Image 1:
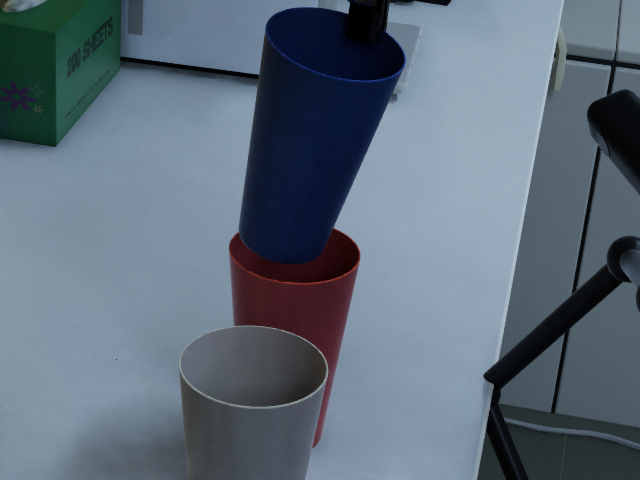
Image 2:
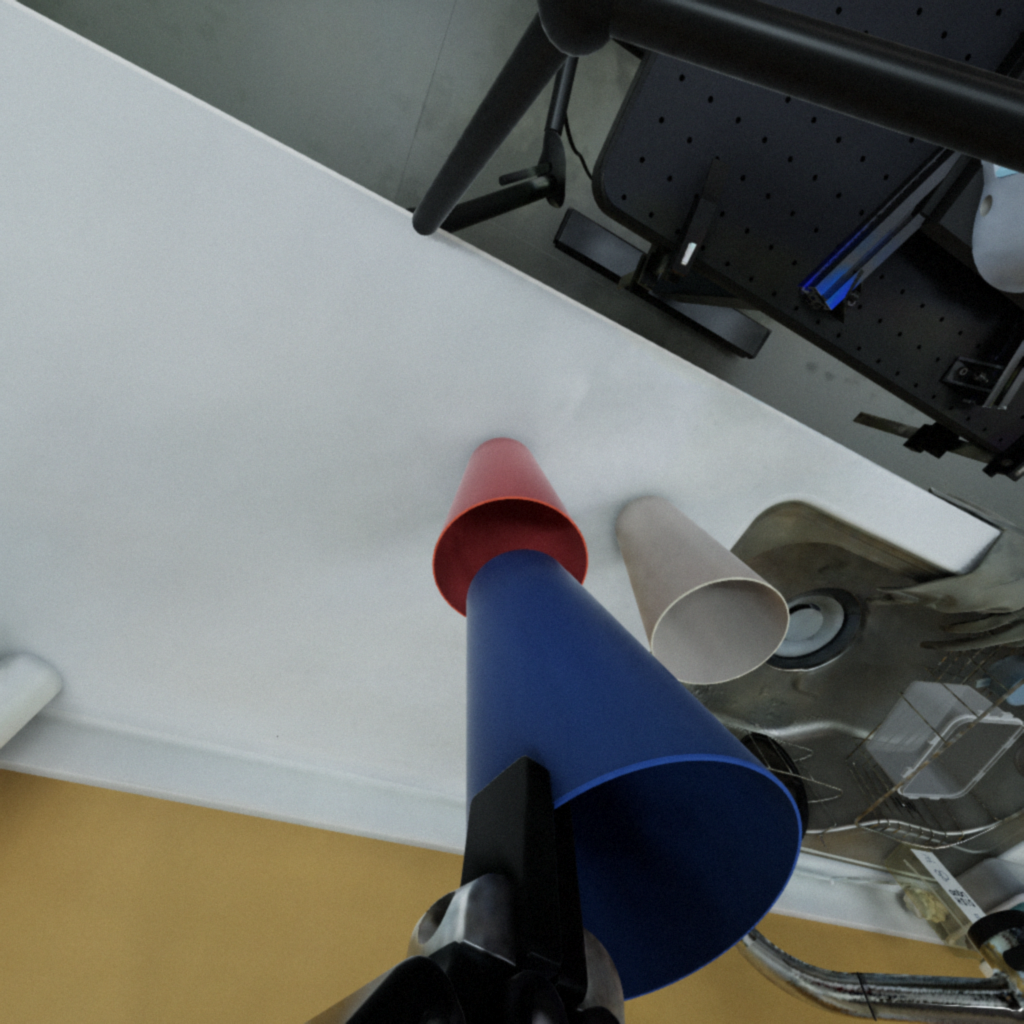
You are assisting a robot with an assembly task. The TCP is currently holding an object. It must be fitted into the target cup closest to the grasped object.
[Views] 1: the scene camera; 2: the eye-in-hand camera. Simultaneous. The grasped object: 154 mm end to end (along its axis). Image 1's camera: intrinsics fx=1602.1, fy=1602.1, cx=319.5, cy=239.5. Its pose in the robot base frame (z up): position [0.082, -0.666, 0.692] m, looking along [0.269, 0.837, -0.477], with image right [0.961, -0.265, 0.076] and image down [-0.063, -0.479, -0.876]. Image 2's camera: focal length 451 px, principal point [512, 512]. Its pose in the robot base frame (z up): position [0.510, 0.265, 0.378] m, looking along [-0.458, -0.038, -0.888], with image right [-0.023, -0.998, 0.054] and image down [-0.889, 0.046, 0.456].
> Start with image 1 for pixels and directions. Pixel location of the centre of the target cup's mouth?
[294, 250]

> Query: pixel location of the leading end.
[280, 239]

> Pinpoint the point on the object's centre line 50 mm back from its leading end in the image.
[297, 179]

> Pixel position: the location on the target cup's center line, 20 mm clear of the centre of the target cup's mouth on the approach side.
[296, 225]

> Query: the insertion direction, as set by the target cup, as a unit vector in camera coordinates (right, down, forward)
[-0.08, 0.88, 0.48]

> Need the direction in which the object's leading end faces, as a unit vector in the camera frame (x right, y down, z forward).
[-0.24, 0.80, 0.55]

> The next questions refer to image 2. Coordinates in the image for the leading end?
[518, 595]

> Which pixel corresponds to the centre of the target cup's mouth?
[510, 567]

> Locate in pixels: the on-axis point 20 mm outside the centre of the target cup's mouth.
[512, 588]

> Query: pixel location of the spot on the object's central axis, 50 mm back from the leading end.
[540, 648]

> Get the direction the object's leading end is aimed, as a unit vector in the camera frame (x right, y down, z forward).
[-0.19, -0.32, 0.93]

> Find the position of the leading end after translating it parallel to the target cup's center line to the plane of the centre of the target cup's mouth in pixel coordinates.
[517, 583]

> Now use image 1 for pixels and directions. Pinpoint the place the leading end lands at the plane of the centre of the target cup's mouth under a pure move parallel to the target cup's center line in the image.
[279, 254]

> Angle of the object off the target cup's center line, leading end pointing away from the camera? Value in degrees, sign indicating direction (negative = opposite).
6

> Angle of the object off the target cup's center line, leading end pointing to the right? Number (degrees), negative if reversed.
-10

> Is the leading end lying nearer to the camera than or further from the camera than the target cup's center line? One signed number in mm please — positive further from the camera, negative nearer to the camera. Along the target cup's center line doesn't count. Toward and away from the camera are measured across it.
-6.7

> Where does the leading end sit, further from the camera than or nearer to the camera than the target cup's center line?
Nearer

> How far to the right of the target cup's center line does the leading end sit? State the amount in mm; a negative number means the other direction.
-10.2

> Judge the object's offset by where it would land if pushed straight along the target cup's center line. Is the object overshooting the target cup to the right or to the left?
left

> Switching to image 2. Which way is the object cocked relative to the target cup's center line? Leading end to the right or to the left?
Left

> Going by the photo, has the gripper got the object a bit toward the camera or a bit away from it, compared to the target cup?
A bit away from the camera, 11.8 mm.

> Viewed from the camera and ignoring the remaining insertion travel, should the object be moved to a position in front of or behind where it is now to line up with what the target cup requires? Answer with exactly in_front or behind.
in_front

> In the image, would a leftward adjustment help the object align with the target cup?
Yes

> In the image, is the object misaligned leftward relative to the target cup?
No
